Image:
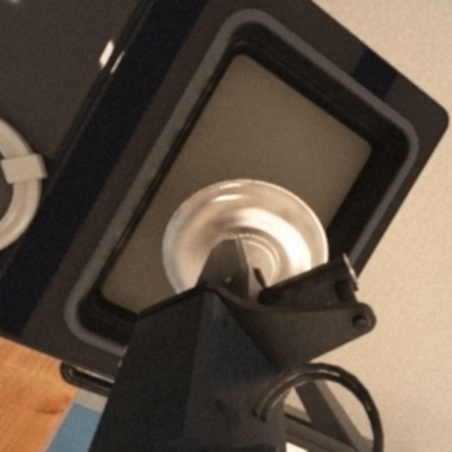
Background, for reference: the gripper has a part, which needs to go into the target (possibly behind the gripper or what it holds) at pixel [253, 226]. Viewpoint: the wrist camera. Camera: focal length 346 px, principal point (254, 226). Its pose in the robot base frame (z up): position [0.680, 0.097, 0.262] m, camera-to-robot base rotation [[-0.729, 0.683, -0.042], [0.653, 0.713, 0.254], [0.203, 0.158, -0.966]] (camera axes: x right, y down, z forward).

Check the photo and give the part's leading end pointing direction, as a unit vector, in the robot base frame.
[-0.32, -0.04, -0.94]

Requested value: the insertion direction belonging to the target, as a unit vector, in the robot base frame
[0.00, 0.00, -1.00]

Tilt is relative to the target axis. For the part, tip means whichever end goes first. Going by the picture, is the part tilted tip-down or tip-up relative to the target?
tip-up

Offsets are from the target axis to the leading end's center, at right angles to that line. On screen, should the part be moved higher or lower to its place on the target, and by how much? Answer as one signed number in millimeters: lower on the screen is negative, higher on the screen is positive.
+15.6 mm

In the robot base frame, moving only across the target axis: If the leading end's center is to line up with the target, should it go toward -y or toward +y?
-y

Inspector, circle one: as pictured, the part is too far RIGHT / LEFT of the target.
Left

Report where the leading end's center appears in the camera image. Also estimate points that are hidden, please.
(245, 258)

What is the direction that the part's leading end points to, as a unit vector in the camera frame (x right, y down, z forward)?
[0.02, -0.40, 0.91]

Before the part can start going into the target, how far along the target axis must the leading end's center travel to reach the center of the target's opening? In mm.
Hard to tell from nearly end-on: about 1 to 24 mm. A side view would help.

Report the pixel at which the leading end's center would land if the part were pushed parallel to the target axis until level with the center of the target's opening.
(239, 250)
